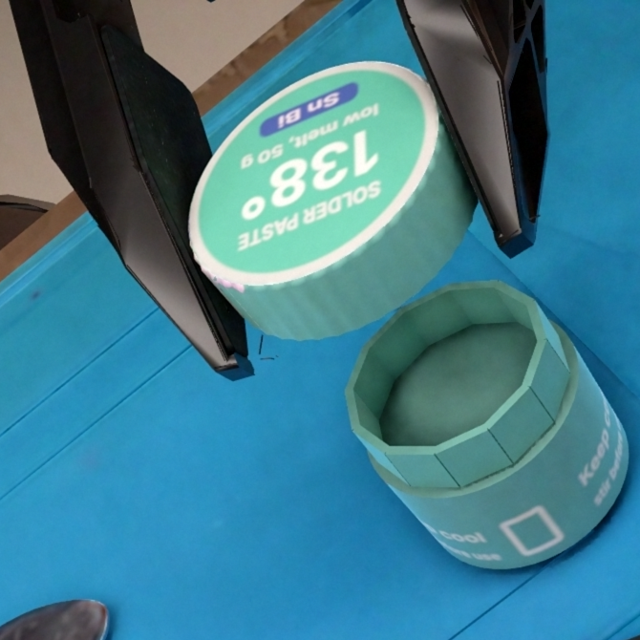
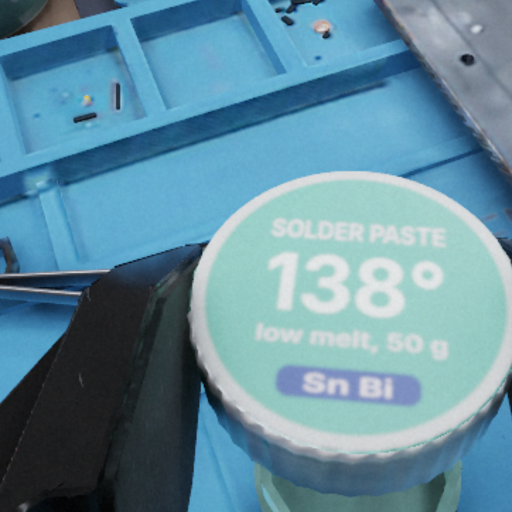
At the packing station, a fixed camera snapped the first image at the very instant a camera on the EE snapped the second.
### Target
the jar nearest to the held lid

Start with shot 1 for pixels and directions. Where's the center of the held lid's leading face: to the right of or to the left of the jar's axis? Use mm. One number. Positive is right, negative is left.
1
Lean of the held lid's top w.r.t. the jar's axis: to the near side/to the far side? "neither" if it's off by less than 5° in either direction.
neither
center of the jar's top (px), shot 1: [442, 365]
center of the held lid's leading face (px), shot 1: [351, 226]
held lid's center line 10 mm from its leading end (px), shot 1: [316, 180]
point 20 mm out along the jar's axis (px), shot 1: [379, 281]
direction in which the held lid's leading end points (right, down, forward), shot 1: [0.54, 0.53, 0.65]
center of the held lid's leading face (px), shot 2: [350, 345]
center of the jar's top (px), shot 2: [358, 448]
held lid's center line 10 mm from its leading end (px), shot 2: [353, 302]
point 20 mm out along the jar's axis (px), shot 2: [363, 398]
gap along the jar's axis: 33 mm
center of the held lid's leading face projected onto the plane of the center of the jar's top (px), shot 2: [345, 436]
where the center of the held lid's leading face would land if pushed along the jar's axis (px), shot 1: [456, 369]
